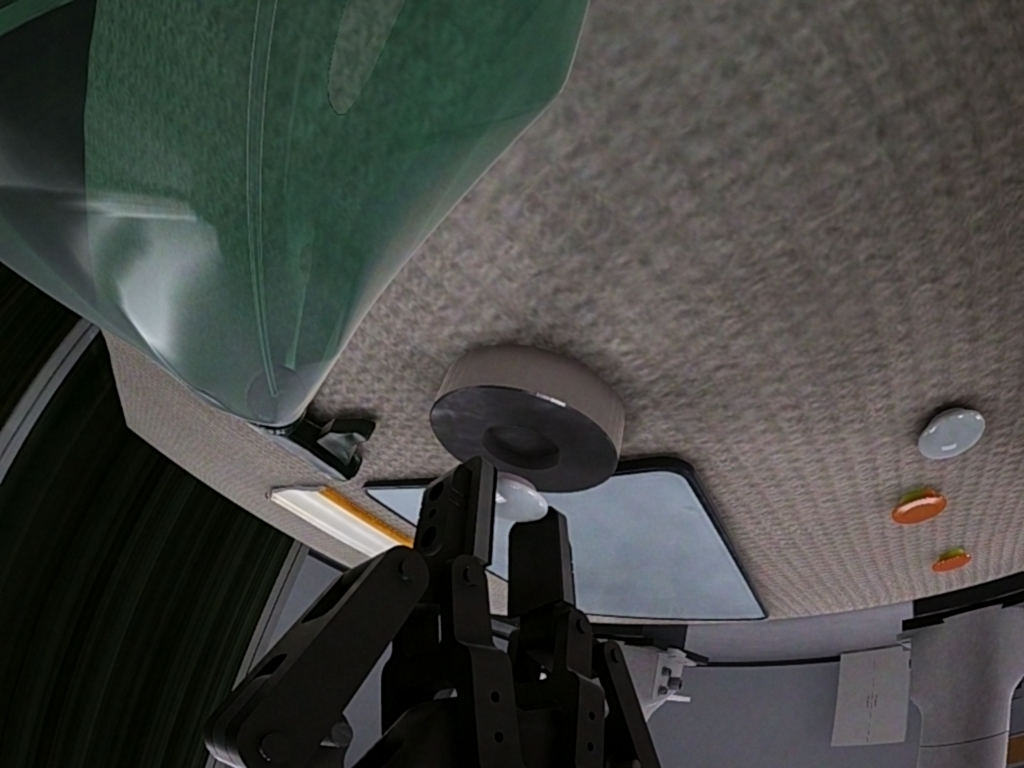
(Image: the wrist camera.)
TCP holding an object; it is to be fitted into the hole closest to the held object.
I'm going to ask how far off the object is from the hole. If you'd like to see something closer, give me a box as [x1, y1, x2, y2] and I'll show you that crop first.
[450, 400, 610, 560]
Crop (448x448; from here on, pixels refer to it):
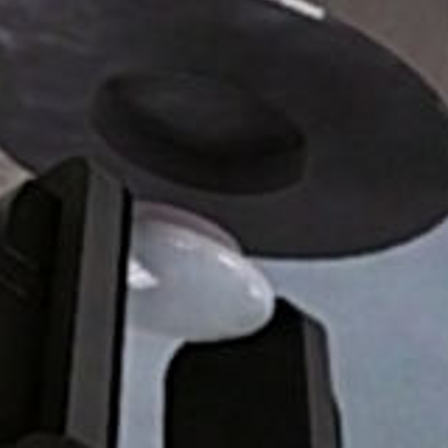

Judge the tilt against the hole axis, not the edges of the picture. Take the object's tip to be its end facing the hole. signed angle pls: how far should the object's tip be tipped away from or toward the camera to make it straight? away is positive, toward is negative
-2°

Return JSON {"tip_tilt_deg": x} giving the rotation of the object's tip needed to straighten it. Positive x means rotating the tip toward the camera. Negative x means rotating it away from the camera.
{"tip_tilt_deg": 2}

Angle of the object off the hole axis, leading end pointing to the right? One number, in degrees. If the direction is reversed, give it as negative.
-1

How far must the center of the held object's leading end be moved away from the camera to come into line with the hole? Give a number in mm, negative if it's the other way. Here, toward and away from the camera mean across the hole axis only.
3.2

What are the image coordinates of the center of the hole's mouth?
(197, 137)

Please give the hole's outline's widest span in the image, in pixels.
230 px

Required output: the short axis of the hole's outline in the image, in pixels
110 px

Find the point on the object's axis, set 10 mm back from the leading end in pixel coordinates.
(143, 313)

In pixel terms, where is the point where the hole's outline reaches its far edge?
(182, 186)

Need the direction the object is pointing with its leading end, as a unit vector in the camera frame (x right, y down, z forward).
[0.25, -0.75, 0.61]

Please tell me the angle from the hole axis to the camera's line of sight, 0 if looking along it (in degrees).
61°

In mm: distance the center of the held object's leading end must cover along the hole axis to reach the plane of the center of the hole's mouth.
17.1 mm

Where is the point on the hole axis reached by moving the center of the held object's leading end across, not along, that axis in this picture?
(162, 251)

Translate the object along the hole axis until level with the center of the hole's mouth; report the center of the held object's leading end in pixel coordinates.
(200, 125)
